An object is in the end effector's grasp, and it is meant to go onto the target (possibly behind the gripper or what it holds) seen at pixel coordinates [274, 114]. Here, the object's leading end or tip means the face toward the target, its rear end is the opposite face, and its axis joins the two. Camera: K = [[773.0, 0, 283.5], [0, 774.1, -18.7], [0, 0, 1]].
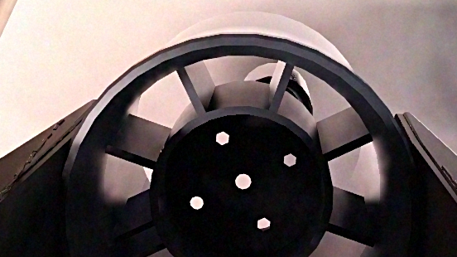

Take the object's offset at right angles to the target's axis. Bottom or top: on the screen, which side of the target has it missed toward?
bottom
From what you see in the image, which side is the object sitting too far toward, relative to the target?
The left
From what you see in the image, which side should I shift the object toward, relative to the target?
The right
